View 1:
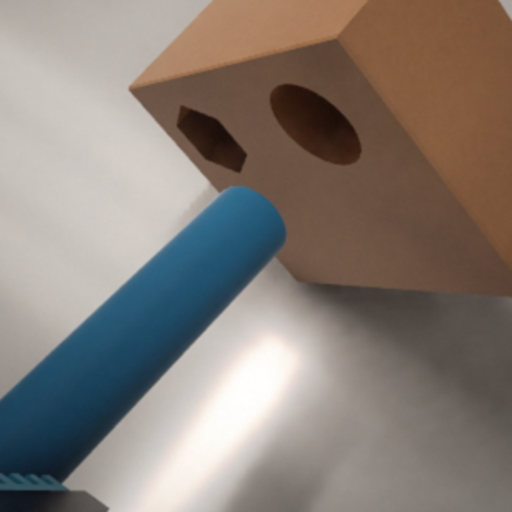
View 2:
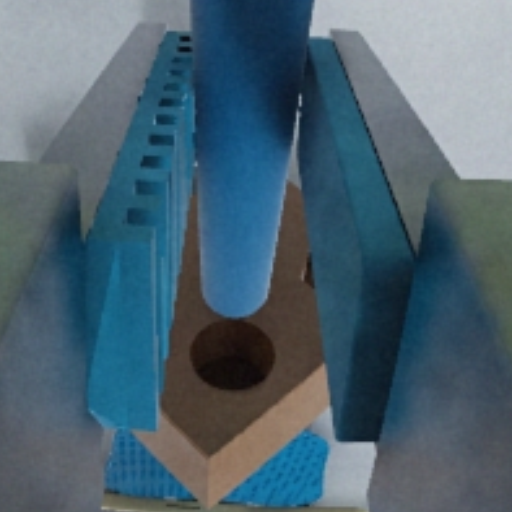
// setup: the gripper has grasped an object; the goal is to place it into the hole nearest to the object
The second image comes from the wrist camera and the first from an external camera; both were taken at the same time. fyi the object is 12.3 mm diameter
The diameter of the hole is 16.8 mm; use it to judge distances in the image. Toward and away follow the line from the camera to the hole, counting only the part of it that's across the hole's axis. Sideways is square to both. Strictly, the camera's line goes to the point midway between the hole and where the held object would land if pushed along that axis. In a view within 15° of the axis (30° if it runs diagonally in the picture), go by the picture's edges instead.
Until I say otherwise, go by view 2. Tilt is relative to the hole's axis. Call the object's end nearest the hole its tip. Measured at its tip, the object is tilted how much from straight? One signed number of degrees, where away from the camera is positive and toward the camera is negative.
+15°
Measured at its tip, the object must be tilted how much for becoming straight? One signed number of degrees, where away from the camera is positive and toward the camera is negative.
-15°
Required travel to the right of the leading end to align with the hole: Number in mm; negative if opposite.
0
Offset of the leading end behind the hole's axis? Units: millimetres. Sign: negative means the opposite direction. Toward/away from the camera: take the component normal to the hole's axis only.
4
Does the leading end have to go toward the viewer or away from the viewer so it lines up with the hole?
toward
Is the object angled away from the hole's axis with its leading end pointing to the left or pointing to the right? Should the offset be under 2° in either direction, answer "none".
none
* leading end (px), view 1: x=253, y=219
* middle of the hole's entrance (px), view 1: x=314, y=125
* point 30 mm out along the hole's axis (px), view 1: x=194, y=271
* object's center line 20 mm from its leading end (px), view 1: x=169, y=302
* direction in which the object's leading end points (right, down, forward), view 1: [0.52, -0.54, 0.66]
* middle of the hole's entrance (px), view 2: x=232, y=354
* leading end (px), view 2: x=235, y=287
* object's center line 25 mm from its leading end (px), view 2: x=238, y=227
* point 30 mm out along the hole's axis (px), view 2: x=239, y=259
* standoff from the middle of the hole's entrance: 17 mm
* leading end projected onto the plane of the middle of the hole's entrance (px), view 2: x=231, y=337
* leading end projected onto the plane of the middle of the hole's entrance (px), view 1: x=316, y=141
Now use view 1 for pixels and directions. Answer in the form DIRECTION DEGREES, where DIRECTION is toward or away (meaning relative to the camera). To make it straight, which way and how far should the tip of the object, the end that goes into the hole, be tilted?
toward 14
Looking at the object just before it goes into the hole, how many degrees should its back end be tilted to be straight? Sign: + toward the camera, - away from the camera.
-14°
